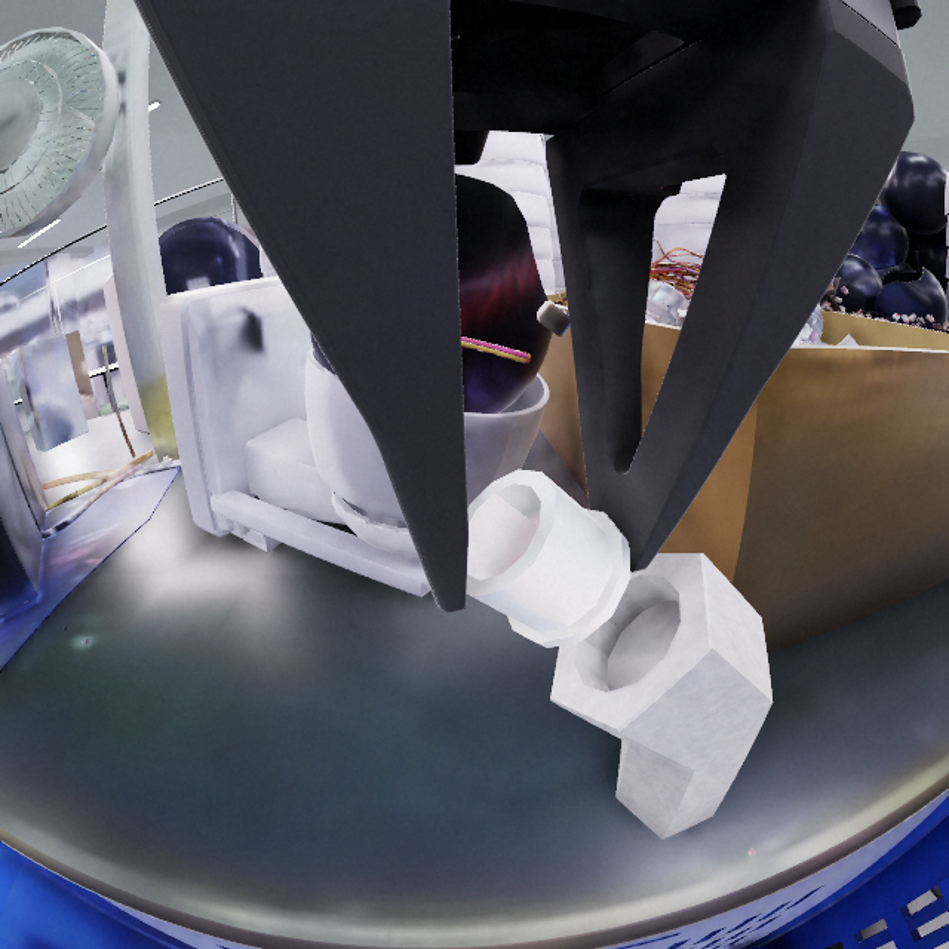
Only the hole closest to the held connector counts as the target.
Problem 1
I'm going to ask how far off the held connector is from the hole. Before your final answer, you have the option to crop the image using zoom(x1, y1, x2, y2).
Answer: zoom(440, 420, 800, 780)
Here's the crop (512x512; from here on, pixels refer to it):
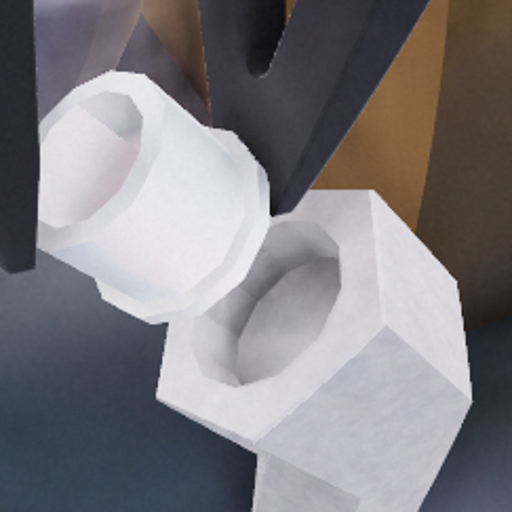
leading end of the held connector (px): (180, 225)
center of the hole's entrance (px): (262, 300)
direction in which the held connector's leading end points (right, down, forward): [0.69, 0.53, 0.50]
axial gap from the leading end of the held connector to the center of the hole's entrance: 18 mm
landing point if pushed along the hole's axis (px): (274, 298)
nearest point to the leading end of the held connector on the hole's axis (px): (169, 228)
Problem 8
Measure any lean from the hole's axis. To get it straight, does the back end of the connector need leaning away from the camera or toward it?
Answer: Away from the camera
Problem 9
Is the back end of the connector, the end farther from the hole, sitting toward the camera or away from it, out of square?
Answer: Toward the camera
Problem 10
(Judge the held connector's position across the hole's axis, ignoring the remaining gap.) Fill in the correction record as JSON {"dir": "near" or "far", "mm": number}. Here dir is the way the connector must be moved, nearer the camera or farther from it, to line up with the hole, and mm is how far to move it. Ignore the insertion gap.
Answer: {"dir": "far", "mm": 2}
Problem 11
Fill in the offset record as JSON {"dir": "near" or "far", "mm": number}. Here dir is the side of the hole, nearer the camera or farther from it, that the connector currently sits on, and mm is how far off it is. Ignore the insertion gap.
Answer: {"dir": "near", "mm": 2}
